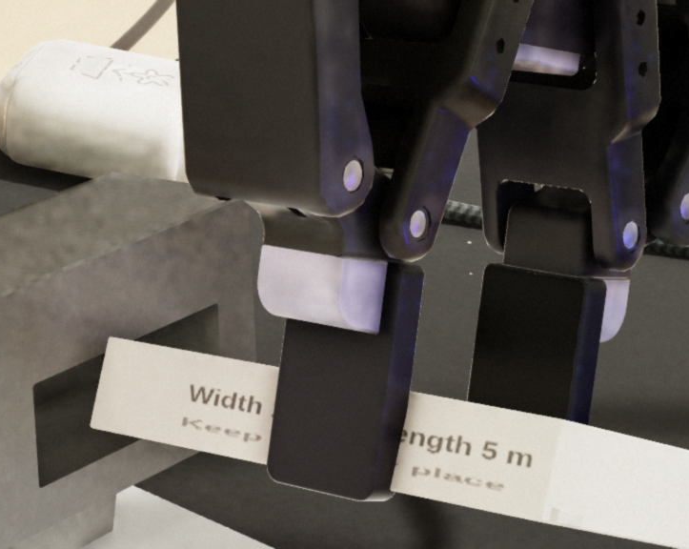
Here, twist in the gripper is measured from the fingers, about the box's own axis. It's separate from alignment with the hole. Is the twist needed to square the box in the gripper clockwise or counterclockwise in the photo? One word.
counterclockwise
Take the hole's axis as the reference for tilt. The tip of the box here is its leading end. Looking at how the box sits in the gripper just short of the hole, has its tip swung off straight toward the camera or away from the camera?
Its tip has swung 4° away from the camera.
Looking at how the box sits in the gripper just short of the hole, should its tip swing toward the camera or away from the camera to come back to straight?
Its tip should swing 4° toward the camera.
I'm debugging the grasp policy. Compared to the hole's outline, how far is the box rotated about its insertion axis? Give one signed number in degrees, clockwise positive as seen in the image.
24°
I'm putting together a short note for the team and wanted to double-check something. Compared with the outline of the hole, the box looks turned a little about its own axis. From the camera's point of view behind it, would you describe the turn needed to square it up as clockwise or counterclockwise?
Counterclockwise
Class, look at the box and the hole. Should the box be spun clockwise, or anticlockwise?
anticlockwise
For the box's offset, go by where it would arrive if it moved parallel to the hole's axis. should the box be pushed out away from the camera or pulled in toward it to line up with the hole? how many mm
pulled in toward the camera, 8.7 mm
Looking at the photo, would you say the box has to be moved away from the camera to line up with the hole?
No
